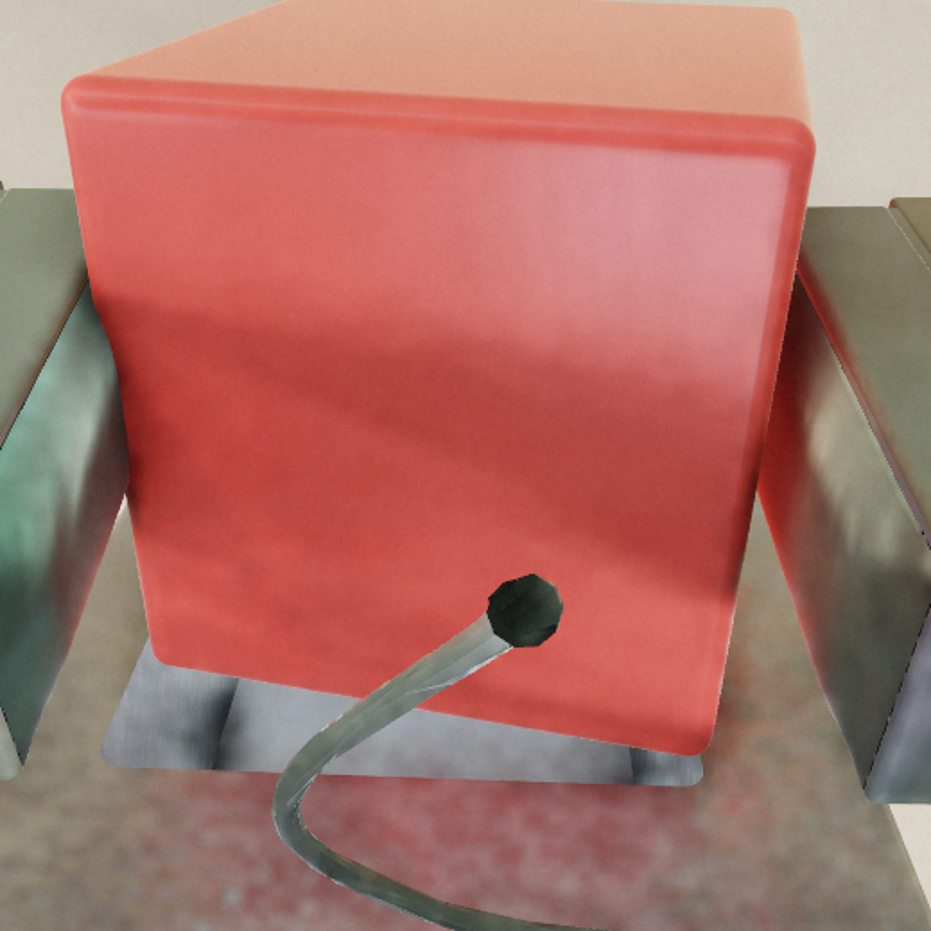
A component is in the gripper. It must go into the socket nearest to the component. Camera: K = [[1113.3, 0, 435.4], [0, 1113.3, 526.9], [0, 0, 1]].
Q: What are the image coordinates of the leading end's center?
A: [475, 561]
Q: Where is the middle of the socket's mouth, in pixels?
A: [415, 596]
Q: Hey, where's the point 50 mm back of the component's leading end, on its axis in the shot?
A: [487, 35]
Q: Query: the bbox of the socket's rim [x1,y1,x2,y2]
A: [91, 469, 706, 787]
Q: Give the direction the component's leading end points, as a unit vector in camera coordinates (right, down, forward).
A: [0.00, 0.85, 0.53]
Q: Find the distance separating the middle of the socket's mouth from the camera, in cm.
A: 11.5 cm
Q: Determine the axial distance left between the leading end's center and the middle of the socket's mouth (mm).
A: 3 mm
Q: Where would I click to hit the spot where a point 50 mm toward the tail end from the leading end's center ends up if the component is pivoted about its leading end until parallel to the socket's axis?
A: [485, 35]
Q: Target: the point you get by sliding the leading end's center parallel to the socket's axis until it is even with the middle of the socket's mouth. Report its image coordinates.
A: [474, 585]
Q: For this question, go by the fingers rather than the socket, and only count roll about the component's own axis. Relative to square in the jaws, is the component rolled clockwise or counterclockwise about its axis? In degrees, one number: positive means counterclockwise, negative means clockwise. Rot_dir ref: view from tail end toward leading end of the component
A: -13
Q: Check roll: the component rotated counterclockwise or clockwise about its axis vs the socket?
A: clockwise
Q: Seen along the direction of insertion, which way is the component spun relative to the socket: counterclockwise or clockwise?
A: It's spun clockwise.
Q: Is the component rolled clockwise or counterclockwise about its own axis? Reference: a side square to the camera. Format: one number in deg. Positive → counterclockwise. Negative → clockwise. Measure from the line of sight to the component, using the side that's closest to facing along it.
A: -12
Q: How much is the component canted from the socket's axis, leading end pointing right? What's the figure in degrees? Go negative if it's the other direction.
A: 0
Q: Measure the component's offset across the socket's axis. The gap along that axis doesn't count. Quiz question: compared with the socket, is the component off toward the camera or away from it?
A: Away from it
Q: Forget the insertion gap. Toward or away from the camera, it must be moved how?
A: Toward the camera
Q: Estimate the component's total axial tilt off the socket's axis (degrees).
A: 0°
